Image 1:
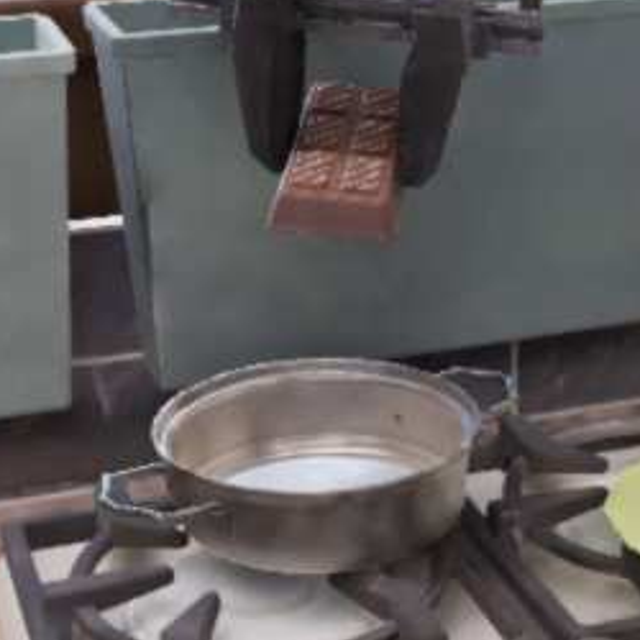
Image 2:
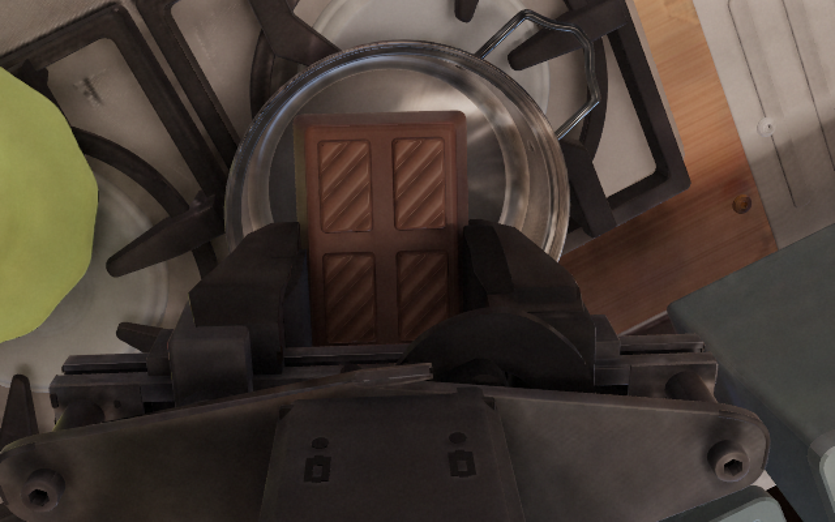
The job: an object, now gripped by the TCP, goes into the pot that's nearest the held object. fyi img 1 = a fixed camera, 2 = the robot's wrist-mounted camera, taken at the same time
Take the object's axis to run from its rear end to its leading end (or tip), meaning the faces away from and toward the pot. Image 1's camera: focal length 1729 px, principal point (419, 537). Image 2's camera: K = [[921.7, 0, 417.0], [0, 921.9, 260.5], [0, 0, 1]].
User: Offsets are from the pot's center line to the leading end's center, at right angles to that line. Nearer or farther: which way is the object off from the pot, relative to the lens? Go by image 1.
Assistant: Nearer
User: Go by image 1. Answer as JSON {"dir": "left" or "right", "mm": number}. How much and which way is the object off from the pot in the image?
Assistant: {"dir": "right", "mm": 11.2}
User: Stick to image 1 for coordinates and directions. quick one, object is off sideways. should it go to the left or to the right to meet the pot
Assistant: to the left
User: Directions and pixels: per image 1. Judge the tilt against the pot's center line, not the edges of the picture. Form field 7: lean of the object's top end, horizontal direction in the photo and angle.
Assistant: Right, 4°
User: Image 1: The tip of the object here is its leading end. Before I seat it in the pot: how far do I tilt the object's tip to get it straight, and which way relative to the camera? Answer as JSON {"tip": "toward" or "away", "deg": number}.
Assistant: {"tip": "toward", "deg": 13}
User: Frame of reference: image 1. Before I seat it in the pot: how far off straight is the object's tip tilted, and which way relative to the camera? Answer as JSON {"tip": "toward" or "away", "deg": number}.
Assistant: {"tip": "away", "deg": 13}
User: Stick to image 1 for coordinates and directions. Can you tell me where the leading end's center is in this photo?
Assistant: (346, 174)
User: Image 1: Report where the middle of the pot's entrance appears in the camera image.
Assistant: (316, 420)
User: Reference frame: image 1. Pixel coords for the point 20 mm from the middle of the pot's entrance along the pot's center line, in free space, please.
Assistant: (314, 358)
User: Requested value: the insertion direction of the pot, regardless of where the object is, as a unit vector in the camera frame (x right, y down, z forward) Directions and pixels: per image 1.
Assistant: [0.01, 0.88, 0.47]
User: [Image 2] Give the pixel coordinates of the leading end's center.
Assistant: (385, 286)
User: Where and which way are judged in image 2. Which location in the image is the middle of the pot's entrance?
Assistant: (402, 217)
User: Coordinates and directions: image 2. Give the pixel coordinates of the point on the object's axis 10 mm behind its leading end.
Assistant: (385, 295)
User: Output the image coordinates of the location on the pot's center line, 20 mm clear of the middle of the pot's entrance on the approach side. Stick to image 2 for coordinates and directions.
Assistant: (411, 239)
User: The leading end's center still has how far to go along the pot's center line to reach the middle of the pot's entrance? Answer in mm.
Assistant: 78.4 mm
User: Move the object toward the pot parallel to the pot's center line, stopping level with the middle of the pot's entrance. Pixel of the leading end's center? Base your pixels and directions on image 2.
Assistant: (355, 185)
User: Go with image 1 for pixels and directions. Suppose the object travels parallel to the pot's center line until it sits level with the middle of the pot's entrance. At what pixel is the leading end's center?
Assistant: (355, 436)
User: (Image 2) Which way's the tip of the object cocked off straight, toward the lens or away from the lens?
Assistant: Away
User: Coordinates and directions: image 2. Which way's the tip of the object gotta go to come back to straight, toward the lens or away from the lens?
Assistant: Toward
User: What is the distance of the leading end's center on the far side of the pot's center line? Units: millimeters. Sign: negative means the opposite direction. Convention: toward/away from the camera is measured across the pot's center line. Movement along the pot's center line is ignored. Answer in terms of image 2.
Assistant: -13.6
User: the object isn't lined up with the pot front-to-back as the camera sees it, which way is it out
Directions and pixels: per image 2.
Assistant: forward, toward the camera
